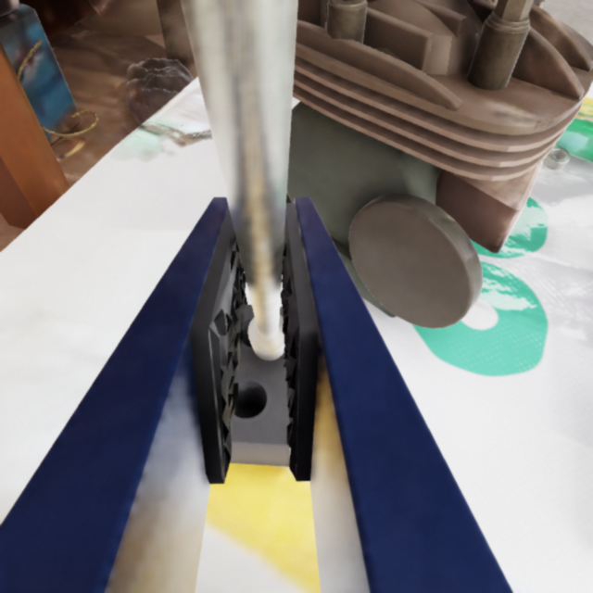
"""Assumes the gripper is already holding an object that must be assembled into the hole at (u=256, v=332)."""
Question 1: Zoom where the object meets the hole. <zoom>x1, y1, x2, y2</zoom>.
<zoom>150, 240, 370, 460</zoom>
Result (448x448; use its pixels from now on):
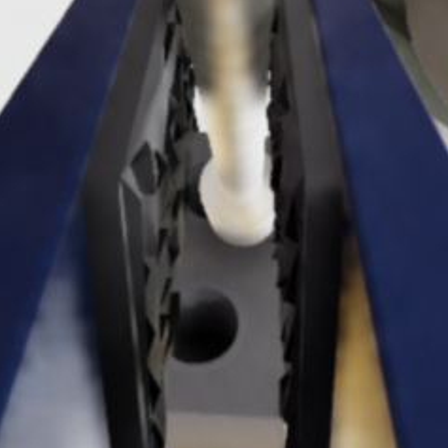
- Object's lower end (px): (243, 211)
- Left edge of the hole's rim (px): (180, 192)
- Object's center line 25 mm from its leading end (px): (241, 195)
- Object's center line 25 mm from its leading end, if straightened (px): (239, 153)
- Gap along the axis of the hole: 6.4 mm
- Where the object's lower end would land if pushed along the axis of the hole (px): (244, 224)
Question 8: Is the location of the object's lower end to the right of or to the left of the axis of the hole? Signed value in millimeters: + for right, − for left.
+6.1
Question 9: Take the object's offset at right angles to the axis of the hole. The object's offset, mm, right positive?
6.1 mm
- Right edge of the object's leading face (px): (278, 207)
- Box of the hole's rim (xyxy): [180, 158, 252, 219]
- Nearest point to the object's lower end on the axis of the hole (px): (214, 174)
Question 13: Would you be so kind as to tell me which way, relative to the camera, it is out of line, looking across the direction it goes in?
Toward the camera
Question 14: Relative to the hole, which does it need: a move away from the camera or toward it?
away
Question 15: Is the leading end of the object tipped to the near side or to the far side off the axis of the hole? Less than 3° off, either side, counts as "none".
Far side
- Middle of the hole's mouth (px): (216, 188)
